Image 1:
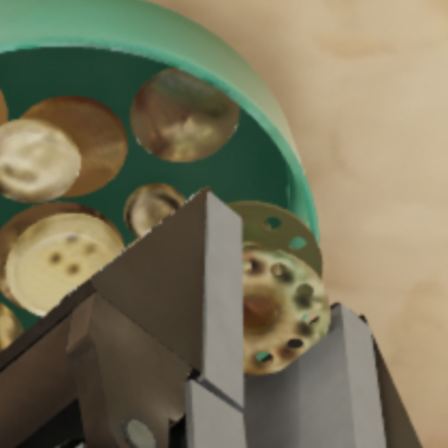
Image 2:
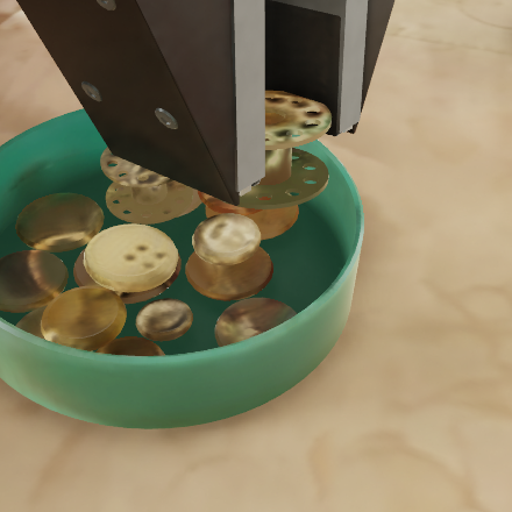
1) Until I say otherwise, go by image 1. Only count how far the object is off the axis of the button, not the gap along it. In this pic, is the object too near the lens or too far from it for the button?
Too far

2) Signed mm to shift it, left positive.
5 mm

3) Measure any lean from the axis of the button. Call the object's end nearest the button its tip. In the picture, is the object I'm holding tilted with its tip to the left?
No
